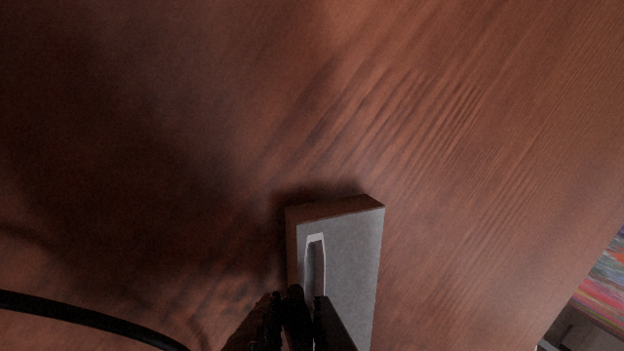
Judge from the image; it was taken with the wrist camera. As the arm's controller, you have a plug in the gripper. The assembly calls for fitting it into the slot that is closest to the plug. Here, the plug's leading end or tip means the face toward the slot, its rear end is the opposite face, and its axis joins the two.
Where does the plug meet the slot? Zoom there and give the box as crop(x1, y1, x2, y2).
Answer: crop(190, 151, 390, 351)
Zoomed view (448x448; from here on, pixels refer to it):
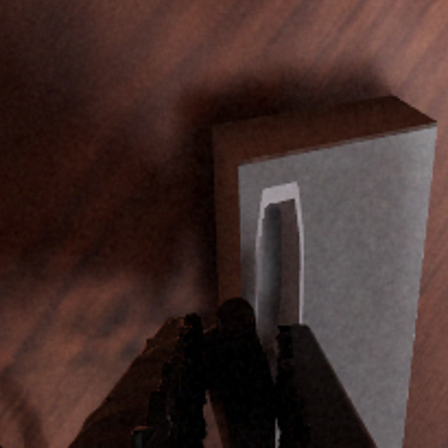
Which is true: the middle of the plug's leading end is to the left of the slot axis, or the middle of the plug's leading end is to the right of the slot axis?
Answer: Left
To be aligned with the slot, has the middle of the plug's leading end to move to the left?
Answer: No
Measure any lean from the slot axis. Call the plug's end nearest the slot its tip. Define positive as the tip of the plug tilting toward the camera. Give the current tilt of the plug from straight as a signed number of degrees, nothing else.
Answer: 12
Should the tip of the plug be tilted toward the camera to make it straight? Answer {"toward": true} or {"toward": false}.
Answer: {"toward": false}
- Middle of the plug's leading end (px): (224, 348)
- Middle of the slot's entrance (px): (279, 300)
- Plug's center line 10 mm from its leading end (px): (243, 405)
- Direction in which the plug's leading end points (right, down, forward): [-0.38, -0.48, 0.79]
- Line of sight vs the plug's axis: 61°
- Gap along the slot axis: 4 mm
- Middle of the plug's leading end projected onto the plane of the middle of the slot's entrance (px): (218, 330)
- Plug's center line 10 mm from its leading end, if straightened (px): (242, 397)
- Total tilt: 12°
